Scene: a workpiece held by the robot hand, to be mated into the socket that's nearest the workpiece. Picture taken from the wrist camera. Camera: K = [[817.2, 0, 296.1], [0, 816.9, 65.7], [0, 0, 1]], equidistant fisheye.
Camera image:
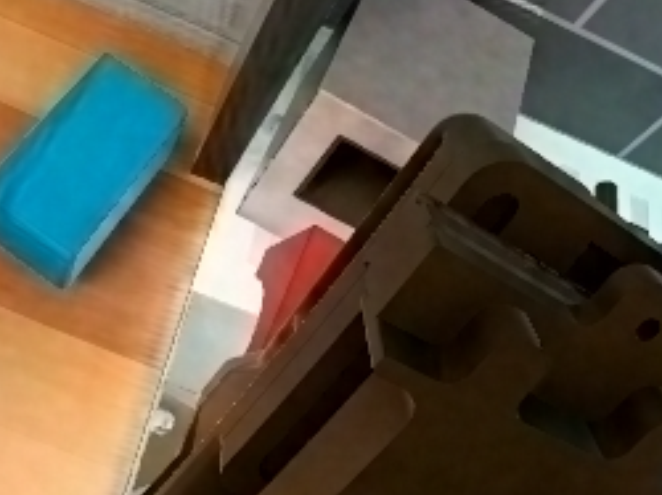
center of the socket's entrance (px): (371, 197)
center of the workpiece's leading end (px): (339, 262)
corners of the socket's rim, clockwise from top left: (342, 140), (450, 199), (397, 248), (298, 195)
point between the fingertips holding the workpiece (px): (275, 402)
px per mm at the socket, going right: 3.7
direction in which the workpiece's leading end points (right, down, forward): [0.36, -0.76, 0.54]
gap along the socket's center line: 22 mm
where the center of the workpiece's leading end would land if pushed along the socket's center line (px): (365, 195)
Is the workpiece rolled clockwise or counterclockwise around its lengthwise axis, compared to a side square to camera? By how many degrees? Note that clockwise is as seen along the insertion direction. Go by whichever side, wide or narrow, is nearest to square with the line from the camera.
clockwise, 22°
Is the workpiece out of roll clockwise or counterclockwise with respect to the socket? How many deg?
clockwise, 9°
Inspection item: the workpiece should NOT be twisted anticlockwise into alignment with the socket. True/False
False
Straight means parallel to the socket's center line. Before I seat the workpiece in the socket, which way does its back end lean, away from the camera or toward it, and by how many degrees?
Away from the camera, by 9 degrees.
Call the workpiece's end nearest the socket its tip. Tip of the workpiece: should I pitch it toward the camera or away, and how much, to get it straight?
Away, 9°
